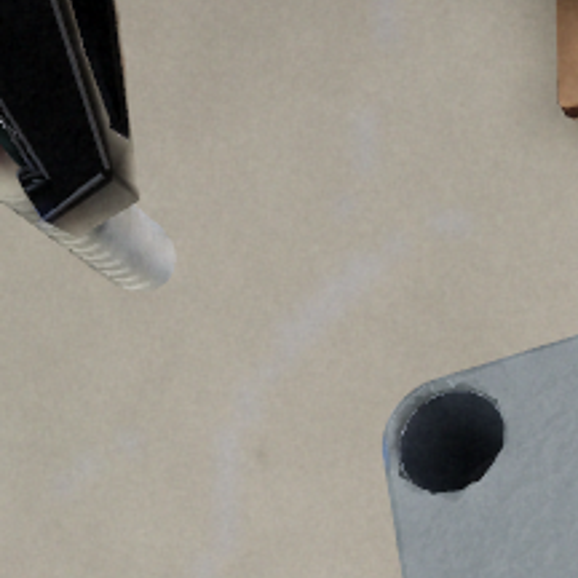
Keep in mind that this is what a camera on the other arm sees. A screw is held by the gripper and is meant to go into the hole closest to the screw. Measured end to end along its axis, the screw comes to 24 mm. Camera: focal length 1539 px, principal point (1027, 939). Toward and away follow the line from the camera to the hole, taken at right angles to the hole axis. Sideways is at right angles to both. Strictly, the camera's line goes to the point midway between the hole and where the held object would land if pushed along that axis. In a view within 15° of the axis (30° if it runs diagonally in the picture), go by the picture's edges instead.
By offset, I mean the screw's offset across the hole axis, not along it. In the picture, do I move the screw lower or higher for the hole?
Move it higher in the picture.
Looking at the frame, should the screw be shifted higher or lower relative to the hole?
Higher
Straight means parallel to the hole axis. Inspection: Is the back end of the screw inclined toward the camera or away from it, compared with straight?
The back end is inclined 12.0° toward the camera.
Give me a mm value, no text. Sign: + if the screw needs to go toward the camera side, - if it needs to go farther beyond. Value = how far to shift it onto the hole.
3.7
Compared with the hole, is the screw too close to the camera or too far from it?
Too far
